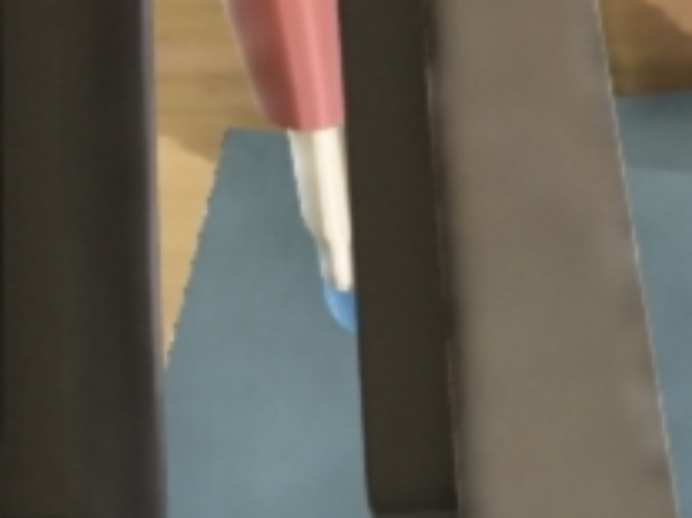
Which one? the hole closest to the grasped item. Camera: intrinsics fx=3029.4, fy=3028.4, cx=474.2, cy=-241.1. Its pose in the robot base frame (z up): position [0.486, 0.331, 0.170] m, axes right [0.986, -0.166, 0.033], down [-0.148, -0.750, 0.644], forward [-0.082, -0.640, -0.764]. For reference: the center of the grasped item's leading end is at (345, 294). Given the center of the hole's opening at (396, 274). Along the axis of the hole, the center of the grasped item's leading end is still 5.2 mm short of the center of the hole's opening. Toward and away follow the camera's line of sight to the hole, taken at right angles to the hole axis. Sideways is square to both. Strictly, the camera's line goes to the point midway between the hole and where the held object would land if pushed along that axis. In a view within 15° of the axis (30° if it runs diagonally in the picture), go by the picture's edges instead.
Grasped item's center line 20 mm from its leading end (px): (311, 78)
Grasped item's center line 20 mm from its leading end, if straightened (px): (274, 134)
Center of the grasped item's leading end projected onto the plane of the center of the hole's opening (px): (361, 332)
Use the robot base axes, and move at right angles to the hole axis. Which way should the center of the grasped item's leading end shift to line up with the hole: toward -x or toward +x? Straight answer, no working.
+x
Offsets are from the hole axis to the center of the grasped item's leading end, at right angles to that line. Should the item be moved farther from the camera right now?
Yes
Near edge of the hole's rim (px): (423, 336)
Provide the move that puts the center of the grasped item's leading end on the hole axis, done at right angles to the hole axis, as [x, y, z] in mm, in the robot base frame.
[2.4, 0.8, -3.3]
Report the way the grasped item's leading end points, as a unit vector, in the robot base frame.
[-0.10, -0.99, -0.08]
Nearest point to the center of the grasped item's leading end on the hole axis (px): (381, 236)
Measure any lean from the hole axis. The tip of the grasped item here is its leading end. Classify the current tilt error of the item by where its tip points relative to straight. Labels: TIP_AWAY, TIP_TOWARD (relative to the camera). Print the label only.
TIP_TOWARD
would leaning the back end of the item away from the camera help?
no
